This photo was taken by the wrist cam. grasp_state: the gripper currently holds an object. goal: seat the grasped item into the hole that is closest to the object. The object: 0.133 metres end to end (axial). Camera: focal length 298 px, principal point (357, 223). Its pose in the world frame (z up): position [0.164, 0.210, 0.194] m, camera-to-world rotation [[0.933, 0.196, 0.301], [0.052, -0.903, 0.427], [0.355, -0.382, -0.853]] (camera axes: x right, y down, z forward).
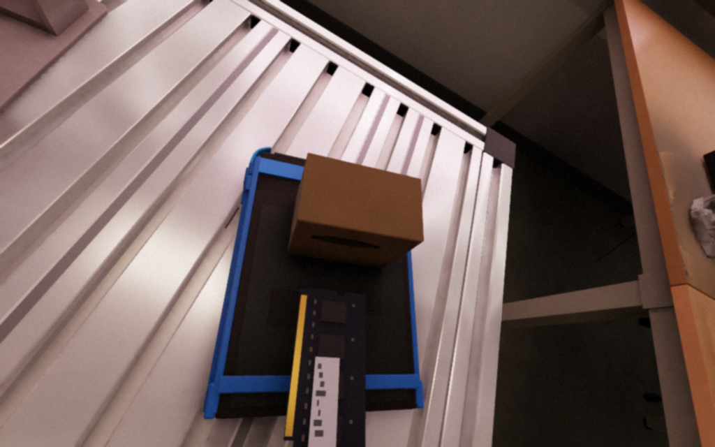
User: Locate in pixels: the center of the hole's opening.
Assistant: (346, 242)

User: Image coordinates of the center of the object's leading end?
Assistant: (334, 291)

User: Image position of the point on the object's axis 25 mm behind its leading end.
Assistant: (330, 350)

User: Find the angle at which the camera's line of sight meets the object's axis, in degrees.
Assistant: 72

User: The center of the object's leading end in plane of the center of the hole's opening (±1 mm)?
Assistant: No

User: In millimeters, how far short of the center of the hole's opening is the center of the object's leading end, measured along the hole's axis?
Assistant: 25.2 mm

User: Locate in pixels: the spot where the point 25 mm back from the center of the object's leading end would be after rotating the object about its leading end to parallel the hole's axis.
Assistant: (329, 350)

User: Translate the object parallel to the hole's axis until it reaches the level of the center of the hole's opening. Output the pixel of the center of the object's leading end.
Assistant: (338, 240)

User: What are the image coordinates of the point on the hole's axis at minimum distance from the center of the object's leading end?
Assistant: (342, 292)

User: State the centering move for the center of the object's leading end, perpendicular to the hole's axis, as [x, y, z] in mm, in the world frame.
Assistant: [4.4, 0.0, -0.5]

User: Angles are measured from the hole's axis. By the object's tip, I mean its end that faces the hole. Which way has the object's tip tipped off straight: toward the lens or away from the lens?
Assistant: Away from the lens, by 6°.

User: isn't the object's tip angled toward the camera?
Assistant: no

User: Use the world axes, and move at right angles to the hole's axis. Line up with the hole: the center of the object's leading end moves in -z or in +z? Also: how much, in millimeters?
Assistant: 0.5 mm -z

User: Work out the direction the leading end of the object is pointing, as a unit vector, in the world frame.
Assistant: [0.00, 0.99, -0.11]
